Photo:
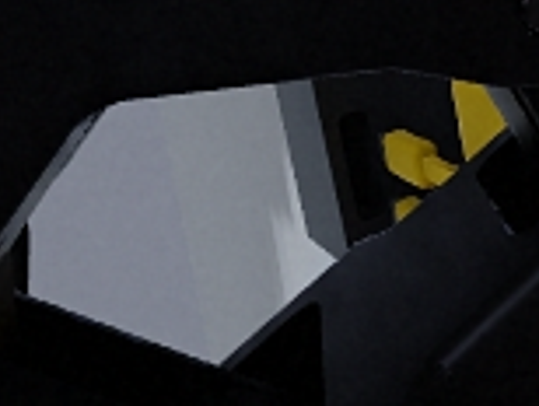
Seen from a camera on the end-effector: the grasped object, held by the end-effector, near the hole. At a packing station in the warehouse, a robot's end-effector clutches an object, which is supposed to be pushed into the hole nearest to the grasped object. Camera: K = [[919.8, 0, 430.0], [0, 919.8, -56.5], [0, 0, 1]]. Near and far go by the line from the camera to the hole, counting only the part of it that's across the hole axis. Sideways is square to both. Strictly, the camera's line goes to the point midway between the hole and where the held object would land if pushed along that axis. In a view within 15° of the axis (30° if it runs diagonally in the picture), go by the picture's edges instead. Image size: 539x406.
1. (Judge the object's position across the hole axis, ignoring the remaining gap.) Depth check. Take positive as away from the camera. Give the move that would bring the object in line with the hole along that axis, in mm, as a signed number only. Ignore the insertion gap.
-3
